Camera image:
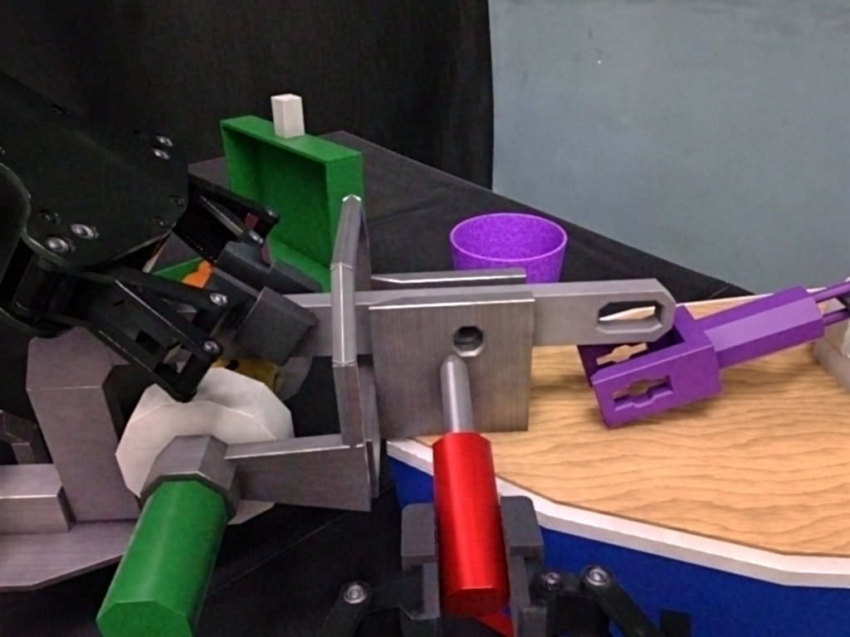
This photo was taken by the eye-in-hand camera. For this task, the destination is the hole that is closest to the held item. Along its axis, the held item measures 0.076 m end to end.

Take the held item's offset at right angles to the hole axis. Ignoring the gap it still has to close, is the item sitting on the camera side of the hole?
No
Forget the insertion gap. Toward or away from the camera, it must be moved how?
Toward the camera
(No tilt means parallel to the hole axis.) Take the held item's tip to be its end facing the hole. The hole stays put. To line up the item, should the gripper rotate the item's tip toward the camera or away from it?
Rotate the tip 14° away from the camera.
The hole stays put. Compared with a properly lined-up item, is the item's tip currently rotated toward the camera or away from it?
The tip is rotated 14° toward the camera.
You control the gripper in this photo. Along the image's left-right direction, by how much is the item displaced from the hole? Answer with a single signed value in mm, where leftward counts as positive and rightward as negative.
+6 mm
